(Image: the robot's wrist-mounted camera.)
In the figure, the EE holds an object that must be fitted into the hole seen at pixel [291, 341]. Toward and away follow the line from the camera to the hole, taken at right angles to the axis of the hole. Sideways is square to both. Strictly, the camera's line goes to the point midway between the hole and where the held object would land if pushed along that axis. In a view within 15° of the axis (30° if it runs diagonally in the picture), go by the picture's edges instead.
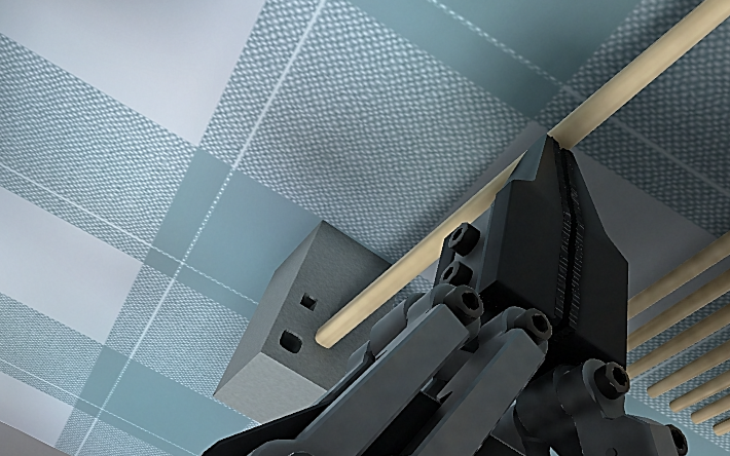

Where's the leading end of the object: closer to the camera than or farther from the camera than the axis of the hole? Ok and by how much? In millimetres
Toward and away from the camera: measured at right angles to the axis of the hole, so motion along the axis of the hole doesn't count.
8 mm farther
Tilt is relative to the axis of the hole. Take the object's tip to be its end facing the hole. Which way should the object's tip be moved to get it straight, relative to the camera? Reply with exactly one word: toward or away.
away
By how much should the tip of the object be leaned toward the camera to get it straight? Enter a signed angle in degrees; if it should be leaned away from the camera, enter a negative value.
-5.6°
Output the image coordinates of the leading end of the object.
(323, 338)
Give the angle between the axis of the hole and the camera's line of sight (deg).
34.7
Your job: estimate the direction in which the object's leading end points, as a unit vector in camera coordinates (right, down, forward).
[-0.57, 0.48, 0.66]
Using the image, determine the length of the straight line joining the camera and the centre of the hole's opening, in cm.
24.2 cm
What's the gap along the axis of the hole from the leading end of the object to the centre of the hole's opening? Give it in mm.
1 mm
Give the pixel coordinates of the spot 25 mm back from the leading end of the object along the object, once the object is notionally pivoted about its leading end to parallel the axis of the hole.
(365, 303)
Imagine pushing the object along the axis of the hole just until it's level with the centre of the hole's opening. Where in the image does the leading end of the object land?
(321, 340)
